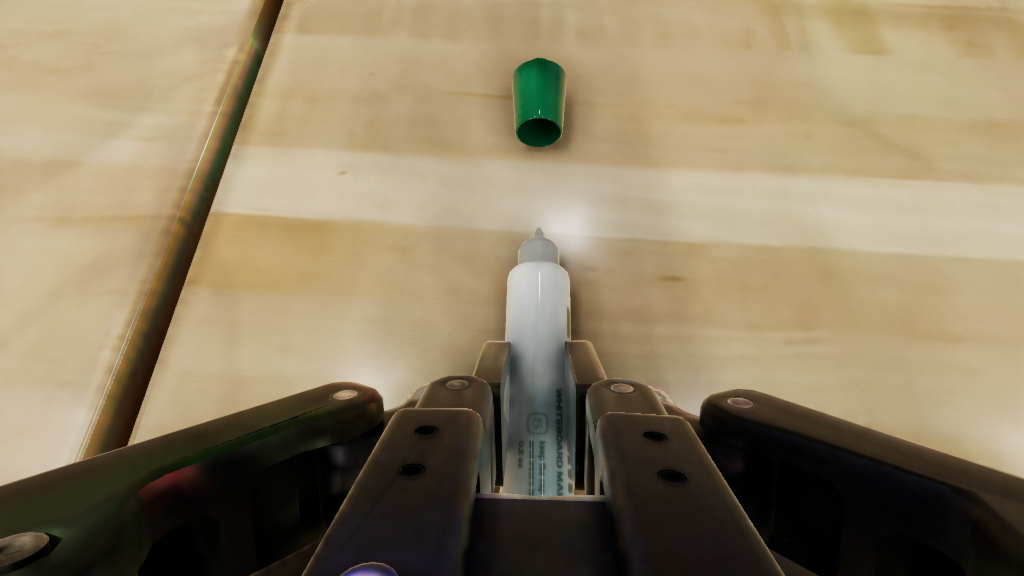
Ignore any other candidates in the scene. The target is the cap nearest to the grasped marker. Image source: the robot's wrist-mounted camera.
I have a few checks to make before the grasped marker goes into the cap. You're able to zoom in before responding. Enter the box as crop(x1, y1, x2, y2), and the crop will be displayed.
crop(410, 50, 730, 370)
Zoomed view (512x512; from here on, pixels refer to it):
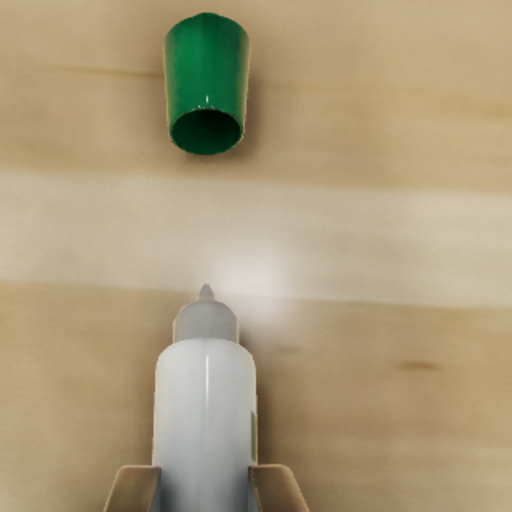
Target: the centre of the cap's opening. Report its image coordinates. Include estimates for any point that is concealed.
(206, 132)
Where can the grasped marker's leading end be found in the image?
(206, 285)
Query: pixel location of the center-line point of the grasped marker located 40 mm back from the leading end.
(204, 492)
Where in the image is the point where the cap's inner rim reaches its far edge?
(205, 154)
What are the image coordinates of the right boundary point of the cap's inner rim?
(240, 132)
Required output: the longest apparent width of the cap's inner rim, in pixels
69 px
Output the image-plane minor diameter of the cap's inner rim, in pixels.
45 px
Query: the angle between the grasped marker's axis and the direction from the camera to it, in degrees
58°
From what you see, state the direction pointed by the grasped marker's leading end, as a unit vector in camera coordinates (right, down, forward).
[0.03, -0.91, 0.42]
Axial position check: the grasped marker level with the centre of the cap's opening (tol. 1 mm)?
no
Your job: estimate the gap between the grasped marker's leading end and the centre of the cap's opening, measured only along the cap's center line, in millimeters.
33 mm
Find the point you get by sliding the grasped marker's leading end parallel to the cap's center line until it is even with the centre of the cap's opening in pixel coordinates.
(207, 139)
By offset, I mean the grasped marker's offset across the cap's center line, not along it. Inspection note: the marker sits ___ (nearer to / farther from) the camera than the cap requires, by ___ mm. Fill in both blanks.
Farther from, 2 mm
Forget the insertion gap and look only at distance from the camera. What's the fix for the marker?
Move it toward the camera.
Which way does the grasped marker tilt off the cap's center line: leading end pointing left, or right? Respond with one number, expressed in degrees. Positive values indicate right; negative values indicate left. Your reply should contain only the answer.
0
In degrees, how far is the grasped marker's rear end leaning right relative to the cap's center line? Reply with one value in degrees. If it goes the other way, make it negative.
0
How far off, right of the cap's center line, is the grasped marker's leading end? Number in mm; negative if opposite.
0
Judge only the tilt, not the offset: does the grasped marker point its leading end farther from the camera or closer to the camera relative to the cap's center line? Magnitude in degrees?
farther, 3°
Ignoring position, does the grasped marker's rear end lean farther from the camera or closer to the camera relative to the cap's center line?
closer
